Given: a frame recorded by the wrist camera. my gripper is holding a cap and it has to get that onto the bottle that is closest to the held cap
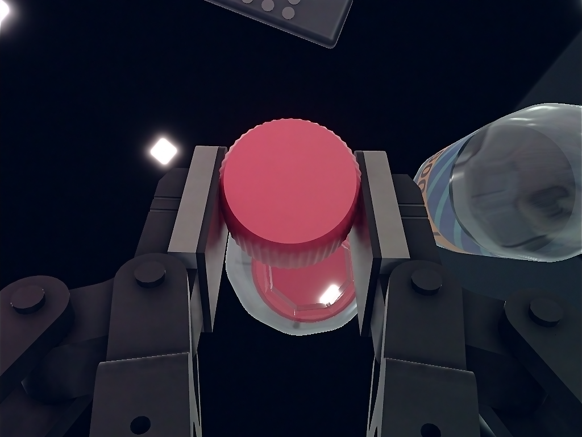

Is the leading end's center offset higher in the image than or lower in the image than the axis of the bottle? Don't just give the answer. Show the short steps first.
Leading end at (289, 204), bottle at (309, 269)
Gap along the axis ≈ 14.7 mm
Pushed straight on, it lands at (289, 207)
Its miss has a component of 62.3 px up in the image
Scale that way ≈ 3.95 px/mm
Offset = 62.3 / 3.95 = 15.8 mm
Answer: higher

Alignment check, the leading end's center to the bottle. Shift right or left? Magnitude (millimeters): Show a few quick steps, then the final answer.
Leading end at (289, 204), bottle at (309, 269)
Gap along the axis ≈ 14.7 mm
Pushed straight on, it lands at (289, 207)
Its miss has a component of 19.7 px left
Scale that way ≈ 3.94 px/mm
Offset = 19.7 / 3.94 = 5.0 mm
Answer: right, 5.0 mm

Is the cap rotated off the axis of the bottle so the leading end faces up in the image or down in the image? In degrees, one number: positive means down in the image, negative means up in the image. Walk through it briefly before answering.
Leading end at (289, 204)
10 mm back along its center line: (289, 189)
If it were straight, that would be at (289, 201)
The difference has a component of 12.8 px up in the image
At about 4.7 px/mm, that's 12.8 / 4.7 = 2.7 mm
Its tail end leans asin(2.7 / 10) = 16° that way, so its leading end points down in the image
Answer: 16

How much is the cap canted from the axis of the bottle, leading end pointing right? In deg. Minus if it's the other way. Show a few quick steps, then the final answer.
Leading end at (289, 204)
10 mm back along its center line: (289, 189)
If it were straight, that would be at (289, 201)
The difference has a component of 0.8 px right
At about 4.71 px/mm, that's 0.8 / 4.71 = 0.2 mm
Its tail end leans asin(0.2 / 10) = 1° that way, so its leading end points left
Answer: -1
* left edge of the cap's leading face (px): (223, 203)
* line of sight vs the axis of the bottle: 4°
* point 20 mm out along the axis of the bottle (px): (312, 274)
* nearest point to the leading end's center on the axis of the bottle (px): (311, 273)
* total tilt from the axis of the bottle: 16°
